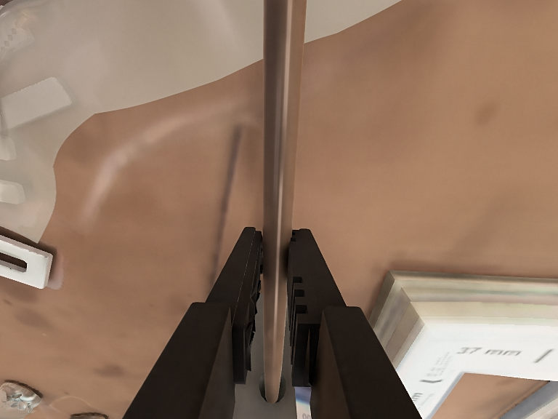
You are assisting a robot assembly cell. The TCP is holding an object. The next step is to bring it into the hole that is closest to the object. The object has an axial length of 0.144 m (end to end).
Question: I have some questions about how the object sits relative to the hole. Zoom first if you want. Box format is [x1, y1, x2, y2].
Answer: [220, 319, 320, 419]
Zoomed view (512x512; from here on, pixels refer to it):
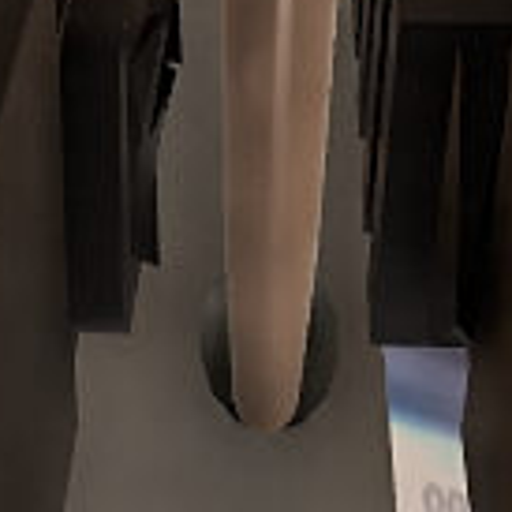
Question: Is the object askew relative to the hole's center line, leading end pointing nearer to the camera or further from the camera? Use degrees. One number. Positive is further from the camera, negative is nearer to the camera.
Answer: -8
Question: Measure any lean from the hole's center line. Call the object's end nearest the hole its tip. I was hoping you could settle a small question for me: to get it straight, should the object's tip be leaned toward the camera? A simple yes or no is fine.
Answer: No
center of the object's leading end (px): (265, 402)
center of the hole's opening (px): (268, 338)
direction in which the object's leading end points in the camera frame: [-0.03, 0.94, 0.34]
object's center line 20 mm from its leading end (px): (270, 244)
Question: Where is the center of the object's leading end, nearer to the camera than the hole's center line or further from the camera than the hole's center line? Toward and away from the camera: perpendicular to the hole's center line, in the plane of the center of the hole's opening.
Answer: nearer
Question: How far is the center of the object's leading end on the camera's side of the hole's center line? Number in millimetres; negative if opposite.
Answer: 5.4
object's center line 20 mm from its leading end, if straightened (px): (273, 285)
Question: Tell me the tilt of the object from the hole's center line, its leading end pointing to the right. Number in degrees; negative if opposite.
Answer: 1
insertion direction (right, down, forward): [-0.05, 0.88, 0.47]
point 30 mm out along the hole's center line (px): (280, 153)
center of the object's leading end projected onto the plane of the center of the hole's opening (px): (264, 413)
